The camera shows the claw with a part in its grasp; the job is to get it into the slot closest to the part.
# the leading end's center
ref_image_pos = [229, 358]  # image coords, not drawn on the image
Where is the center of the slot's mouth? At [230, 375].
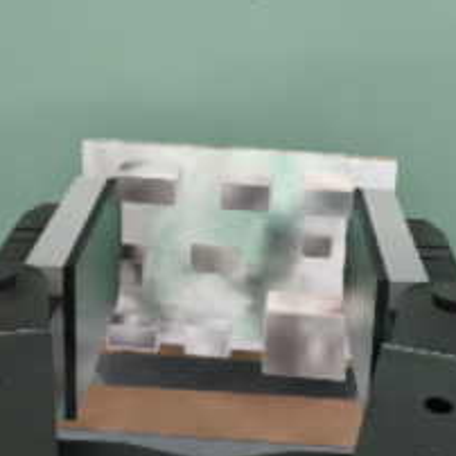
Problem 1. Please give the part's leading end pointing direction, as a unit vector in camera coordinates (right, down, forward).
[-0.03, 0.95, 0.32]
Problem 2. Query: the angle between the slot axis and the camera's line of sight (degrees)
64°
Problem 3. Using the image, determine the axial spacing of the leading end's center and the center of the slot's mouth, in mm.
4.3 mm
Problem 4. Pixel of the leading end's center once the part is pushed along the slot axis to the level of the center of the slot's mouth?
[229, 382]
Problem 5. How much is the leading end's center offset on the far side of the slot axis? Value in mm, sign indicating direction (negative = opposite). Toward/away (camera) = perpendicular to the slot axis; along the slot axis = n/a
-2.4
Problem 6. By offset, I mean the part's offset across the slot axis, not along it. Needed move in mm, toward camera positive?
-2.4 mm
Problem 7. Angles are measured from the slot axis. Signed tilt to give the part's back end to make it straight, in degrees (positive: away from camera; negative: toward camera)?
+10°
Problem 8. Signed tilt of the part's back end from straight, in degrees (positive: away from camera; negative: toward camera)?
-10°
